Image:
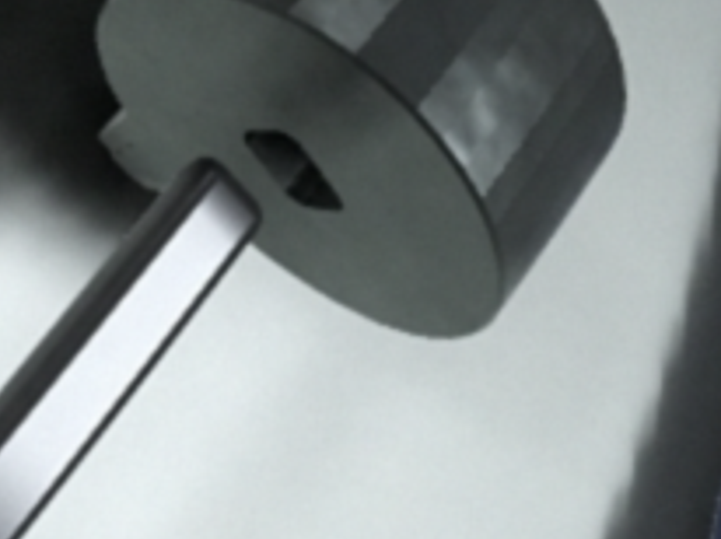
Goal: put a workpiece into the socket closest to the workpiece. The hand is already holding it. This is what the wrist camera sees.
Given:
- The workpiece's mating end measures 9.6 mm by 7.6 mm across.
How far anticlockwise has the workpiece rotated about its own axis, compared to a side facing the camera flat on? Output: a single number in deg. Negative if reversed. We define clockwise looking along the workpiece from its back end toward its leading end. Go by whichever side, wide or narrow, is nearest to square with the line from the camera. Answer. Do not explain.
-22

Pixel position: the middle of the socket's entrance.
(292,170)

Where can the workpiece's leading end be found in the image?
(233,181)

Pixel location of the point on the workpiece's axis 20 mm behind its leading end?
(125,316)

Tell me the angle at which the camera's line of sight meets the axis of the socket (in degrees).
63

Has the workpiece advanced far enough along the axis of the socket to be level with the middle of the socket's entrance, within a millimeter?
No

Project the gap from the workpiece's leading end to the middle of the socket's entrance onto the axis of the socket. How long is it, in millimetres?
6.4 mm
